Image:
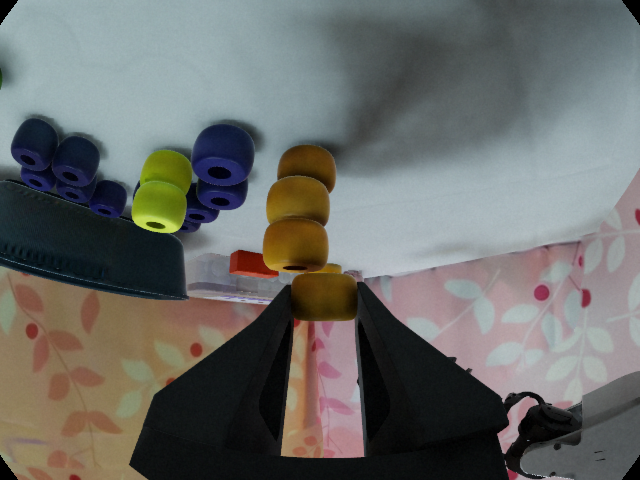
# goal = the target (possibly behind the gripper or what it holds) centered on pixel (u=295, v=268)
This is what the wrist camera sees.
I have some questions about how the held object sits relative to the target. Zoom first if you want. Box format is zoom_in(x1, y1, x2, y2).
zoom_in(220, 140, 450, 370)
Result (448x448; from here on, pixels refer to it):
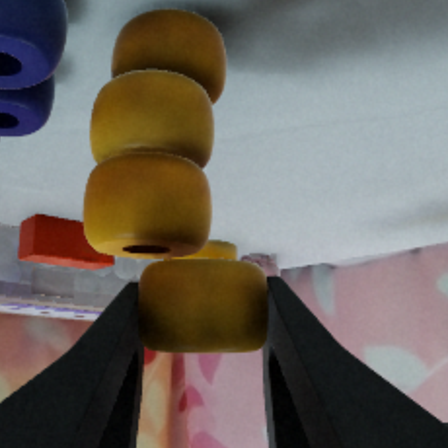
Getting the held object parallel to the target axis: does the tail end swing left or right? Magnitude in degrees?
0°
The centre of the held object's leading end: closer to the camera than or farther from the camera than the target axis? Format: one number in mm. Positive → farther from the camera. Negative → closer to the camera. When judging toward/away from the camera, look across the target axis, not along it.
-1
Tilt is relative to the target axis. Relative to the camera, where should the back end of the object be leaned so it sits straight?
Toward the camera
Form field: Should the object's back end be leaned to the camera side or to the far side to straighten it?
The back end should be leaned 3° to the camera side.
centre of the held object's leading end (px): (203, 264)
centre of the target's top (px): (146, 250)
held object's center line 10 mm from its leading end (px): (203, 311)
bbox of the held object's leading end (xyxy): [143, 256, 263, 271]
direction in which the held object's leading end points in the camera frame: [0.01, -0.97, 0.25]
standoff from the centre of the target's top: 3 mm
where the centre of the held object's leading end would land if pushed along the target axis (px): (203, 250)
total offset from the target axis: 12 mm
